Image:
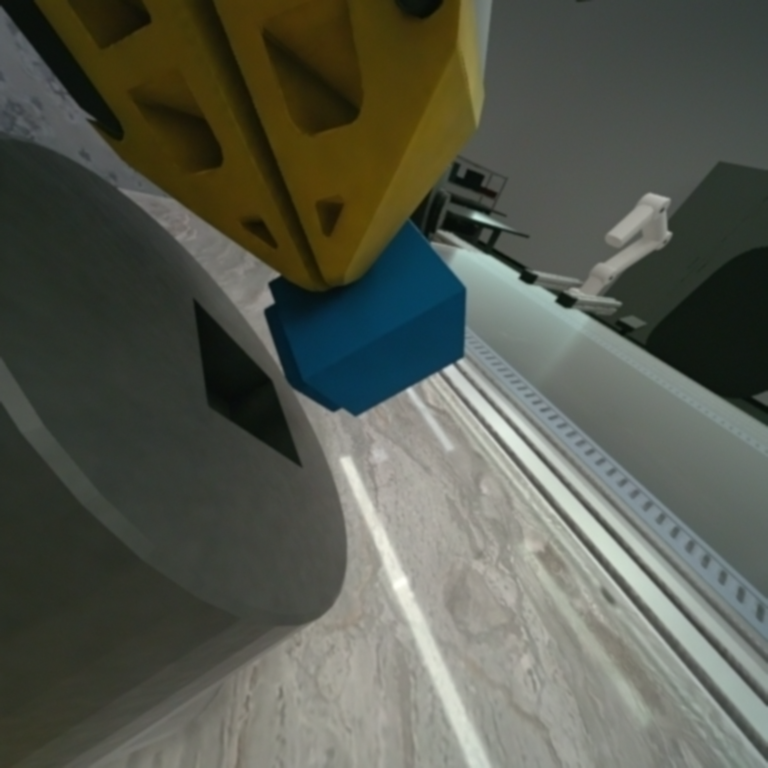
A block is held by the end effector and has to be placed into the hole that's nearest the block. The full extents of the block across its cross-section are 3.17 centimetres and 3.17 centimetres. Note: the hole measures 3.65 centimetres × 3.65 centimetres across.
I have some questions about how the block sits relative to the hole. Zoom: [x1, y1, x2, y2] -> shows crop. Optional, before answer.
[70, 190, 490, 610]
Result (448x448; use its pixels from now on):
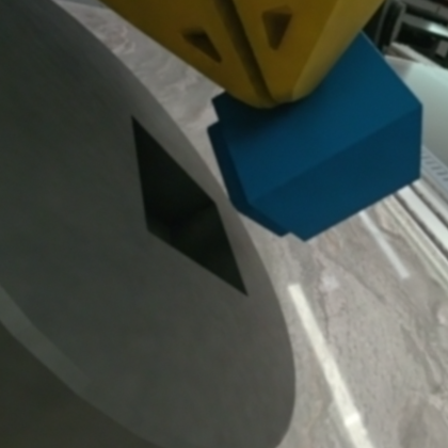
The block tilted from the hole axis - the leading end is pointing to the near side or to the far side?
far side
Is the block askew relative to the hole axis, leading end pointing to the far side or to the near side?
far side
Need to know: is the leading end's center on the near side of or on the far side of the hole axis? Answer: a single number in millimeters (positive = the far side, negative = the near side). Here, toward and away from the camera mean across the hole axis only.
+5.0
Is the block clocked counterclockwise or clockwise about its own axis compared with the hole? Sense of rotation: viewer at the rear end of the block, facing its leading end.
counterclockwise
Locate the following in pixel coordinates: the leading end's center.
(246, 186)
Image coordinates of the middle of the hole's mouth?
(193, 211)
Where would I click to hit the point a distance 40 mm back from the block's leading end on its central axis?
(379, 111)
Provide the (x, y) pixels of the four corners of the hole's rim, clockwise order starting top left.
(130, 113), (215, 202), (248, 297), (147, 230)
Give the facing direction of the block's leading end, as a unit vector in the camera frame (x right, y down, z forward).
[-0.87, 0.48, 0.05]
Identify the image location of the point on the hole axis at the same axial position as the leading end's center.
(243, 184)
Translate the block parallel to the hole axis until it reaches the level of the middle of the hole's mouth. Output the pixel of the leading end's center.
(200, 211)
